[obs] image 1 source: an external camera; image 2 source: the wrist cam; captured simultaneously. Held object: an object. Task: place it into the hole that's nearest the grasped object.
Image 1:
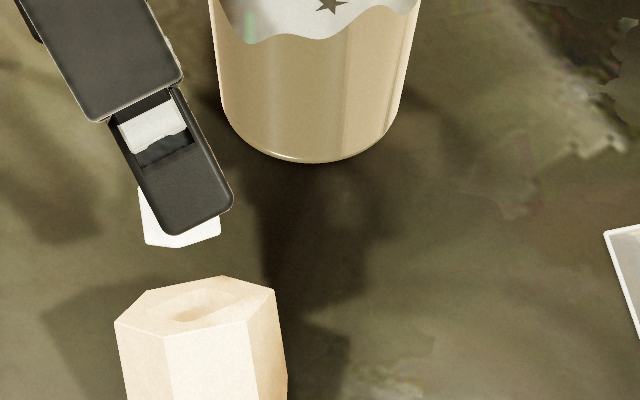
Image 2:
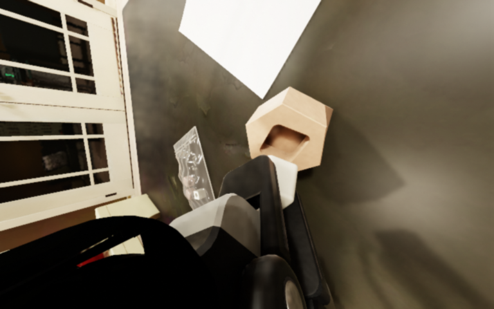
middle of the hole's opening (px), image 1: [194, 304]
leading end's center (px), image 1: [183, 239]
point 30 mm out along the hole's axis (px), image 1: [177, 205]
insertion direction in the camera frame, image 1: [0.14, 0.94, 0.31]
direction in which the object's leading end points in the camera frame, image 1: [0.11, 0.96, 0.24]
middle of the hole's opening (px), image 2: [282, 145]
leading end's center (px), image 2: [275, 169]
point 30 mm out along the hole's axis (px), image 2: [270, 186]
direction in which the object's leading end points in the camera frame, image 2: [0.32, -0.66, 0.68]
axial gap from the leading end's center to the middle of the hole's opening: 20 mm
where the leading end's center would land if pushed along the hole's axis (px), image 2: [282, 145]
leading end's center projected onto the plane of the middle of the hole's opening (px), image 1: [194, 304]
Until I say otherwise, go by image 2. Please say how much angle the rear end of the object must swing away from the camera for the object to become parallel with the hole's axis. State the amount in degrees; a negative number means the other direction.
-4
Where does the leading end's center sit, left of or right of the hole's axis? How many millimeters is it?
0 mm
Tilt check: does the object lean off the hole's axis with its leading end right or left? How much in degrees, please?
1° left
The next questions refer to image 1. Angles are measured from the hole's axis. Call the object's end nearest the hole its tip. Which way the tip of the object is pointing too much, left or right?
It points too much to the left.
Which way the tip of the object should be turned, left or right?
It should be turned to the right.
